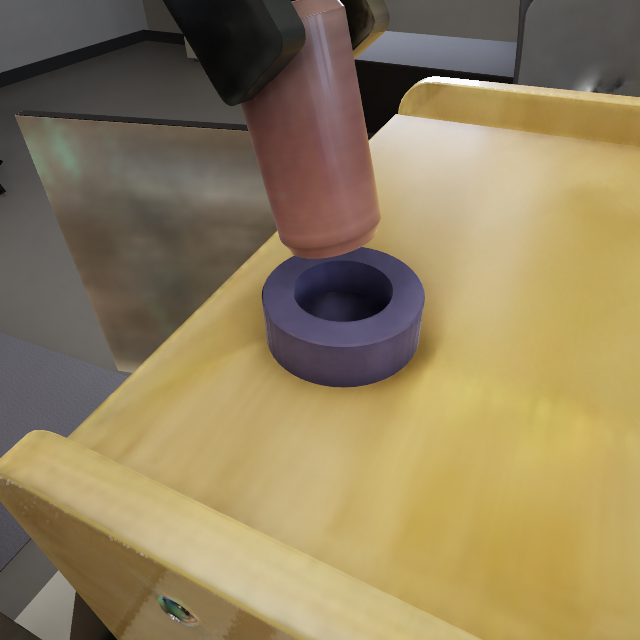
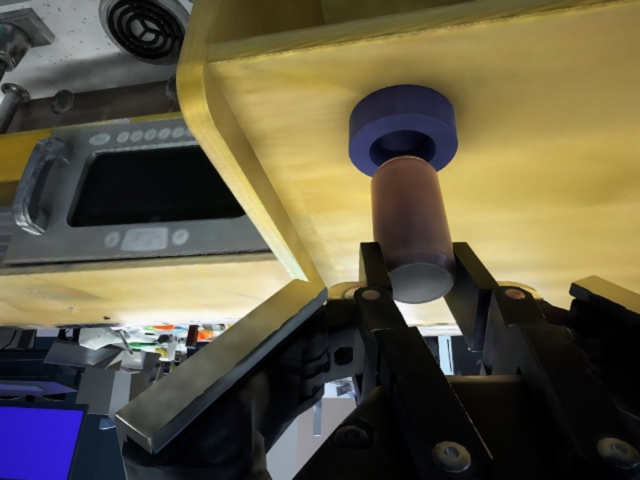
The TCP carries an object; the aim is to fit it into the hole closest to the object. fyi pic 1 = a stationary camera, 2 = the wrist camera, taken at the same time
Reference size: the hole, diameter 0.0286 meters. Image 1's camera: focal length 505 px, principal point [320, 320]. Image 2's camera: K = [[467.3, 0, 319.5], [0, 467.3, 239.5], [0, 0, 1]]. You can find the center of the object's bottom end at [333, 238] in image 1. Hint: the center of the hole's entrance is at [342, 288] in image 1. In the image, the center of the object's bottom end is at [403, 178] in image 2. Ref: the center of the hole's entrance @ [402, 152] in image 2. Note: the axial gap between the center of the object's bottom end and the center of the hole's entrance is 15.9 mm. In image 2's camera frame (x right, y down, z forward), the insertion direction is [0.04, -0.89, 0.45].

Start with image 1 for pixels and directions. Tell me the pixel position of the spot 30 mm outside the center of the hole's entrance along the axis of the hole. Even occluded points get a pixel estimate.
[343, 192]

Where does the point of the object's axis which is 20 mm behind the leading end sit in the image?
[315, 164]

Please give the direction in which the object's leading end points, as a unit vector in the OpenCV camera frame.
[0.23, 0.83, 0.50]

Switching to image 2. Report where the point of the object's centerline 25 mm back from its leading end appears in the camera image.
[409, 221]

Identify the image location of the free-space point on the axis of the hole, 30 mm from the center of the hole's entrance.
[405, 211]

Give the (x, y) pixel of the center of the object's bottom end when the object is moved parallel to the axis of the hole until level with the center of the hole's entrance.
[402, 147]

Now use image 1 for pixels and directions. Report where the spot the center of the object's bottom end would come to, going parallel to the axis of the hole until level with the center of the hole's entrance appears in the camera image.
[333, 286]

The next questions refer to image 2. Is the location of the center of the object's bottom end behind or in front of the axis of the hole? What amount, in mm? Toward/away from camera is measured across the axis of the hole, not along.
3 mm in front

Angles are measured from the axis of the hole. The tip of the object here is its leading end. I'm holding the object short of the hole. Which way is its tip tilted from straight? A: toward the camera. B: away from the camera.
B

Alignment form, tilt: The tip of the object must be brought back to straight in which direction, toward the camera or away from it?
The tip must be brought back 15.1° toward the camera.
